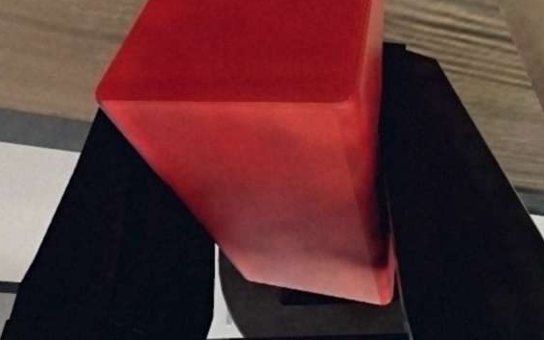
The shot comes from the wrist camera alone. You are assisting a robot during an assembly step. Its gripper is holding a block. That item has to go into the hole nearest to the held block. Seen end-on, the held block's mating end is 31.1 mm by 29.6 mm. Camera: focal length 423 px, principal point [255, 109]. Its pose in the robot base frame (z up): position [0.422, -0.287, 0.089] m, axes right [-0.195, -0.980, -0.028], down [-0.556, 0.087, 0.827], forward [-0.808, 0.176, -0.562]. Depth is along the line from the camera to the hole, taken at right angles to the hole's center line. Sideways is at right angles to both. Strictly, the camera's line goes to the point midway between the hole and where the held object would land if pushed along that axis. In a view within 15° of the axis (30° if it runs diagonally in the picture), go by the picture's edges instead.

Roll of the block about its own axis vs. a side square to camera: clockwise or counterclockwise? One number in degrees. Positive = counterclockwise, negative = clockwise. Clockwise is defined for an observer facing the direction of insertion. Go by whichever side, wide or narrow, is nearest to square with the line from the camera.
-29
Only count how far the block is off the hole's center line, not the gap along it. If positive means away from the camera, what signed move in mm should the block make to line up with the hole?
+4 mm
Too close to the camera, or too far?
Too close.
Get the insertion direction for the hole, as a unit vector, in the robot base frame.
[-1.00, -0.10, 0.00]
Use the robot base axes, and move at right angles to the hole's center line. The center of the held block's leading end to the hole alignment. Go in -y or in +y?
+y
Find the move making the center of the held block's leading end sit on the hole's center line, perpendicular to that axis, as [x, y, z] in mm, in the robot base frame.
[-0.2, 1.6, -3.5]
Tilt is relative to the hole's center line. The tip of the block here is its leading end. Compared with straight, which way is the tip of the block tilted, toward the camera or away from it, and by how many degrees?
Toward the camera, 5°
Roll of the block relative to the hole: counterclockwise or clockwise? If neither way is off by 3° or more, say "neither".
Clockwise
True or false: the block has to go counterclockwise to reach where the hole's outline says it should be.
True.
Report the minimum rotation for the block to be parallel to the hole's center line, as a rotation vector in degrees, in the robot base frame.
[1, -6, 0]
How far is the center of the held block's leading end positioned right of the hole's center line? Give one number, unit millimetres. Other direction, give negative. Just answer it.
0
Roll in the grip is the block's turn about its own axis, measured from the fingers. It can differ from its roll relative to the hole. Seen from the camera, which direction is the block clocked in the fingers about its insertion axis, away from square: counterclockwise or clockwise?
clockwise
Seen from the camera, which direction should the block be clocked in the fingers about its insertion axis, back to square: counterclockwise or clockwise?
counterclockwise
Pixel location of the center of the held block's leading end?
[323, 225]
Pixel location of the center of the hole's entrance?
[331, 243]
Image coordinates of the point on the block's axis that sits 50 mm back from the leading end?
[262, 69]
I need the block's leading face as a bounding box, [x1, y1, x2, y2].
[242, 164, 400, 308]
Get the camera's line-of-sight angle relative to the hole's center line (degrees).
18°
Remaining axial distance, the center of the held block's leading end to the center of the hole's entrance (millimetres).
25 mm
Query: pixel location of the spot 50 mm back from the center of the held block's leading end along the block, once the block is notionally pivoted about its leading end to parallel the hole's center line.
[260, 98]
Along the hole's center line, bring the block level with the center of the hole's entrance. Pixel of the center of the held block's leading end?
[338, 256]
